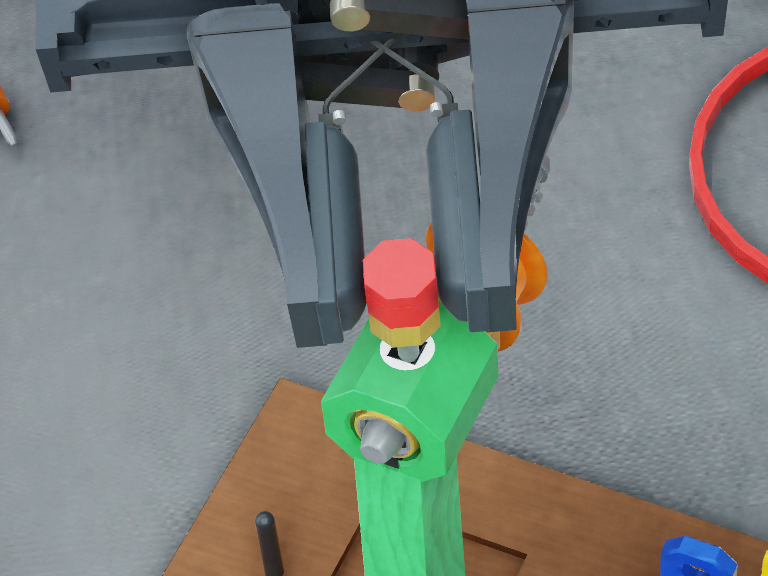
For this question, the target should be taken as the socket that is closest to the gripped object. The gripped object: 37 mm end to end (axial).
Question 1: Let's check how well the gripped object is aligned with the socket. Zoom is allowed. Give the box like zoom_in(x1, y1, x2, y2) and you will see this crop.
zoom_in(330, 260, 490, 420)
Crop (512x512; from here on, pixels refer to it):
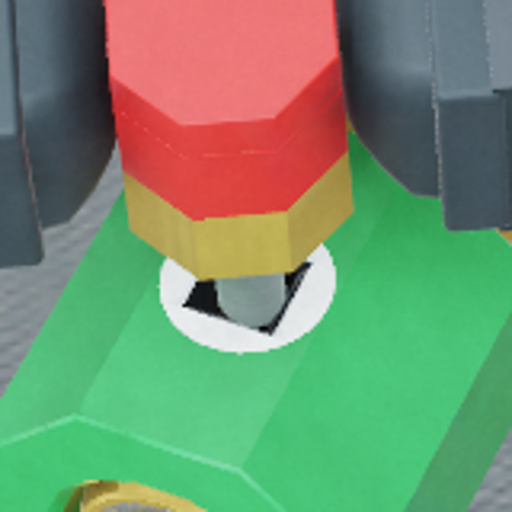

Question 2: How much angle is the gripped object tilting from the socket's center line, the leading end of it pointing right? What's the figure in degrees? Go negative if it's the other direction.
1

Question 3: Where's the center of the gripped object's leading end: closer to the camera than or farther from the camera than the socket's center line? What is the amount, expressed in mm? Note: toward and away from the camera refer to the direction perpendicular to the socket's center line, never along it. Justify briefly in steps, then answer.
Leading end at (253, 309), socket at (246, 282)
Gap along the axis ≈ 0.6 mm
Pushed straight in, it lands at (253, 314)
Its miss has a component of 32.3 px closer to the camera
Scale that way ≈ 10.81 px/mm
Offset = 32.3 / 10.81 = 3.0 mm
Final answer: Closer, 3.0 mm

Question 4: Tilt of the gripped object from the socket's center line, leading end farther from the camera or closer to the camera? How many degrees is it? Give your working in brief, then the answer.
If it were straight, the gripped object would be seen about 37° from end-on
It's seen about 32° from end-on
Its rear end leans 37 - 32 = 5° closer to the camera, so its leading end points farther from the camera
Final answer: Farther, 5°
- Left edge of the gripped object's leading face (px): (222, 312)
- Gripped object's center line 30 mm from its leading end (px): (227, 82)
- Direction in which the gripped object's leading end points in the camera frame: [0.07, 0.55, 0.83]
